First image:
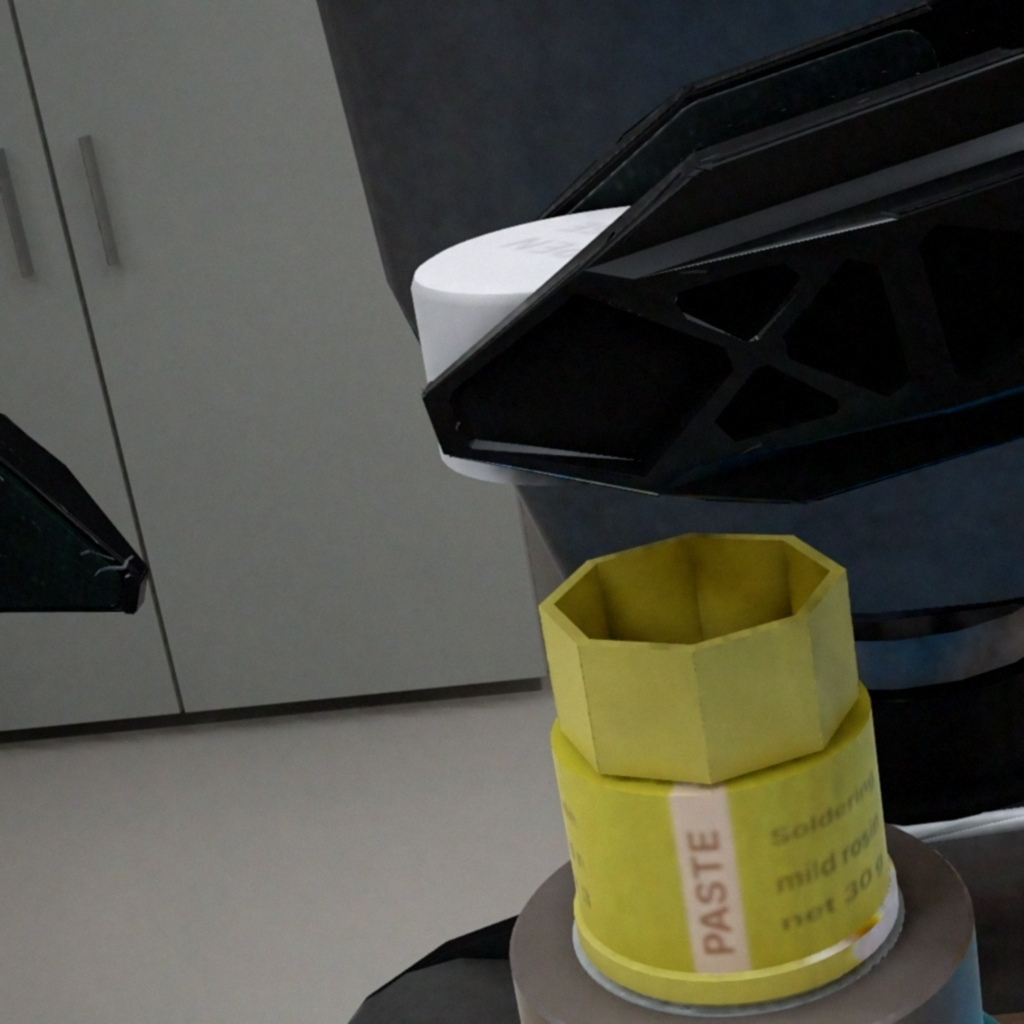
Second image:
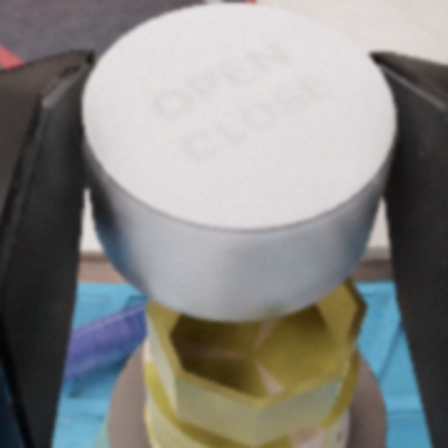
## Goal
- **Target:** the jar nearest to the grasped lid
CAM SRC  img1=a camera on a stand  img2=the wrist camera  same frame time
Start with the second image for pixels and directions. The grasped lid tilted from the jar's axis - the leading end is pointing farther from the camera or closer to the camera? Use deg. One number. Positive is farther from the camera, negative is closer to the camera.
0
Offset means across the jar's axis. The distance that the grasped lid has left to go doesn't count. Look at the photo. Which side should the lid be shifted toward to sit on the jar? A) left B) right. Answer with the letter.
B
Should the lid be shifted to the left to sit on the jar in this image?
No
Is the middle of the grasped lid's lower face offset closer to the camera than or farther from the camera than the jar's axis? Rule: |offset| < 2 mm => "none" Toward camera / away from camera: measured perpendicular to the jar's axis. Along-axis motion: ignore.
Farther
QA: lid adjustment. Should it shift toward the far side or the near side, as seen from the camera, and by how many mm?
Near side, 4 mm
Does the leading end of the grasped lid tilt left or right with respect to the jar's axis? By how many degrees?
1° left
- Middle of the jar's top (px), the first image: (690, 587)
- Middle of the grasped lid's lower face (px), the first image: (620, 423)
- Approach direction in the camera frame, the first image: [0.16, 0.93, 0.33]
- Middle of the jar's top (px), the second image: (257, 307)
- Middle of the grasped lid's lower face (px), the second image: (233, 199)
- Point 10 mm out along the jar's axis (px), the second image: (261, 268)
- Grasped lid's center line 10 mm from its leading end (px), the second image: (237, 144)
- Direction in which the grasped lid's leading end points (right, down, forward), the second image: [0.01, 0.77, 0.64]
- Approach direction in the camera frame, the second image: [0.02, 0.77, 0.64]
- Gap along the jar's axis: 19 mm
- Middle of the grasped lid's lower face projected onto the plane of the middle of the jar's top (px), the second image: (229, 282)
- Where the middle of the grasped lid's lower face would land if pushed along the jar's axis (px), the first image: (647, 607)
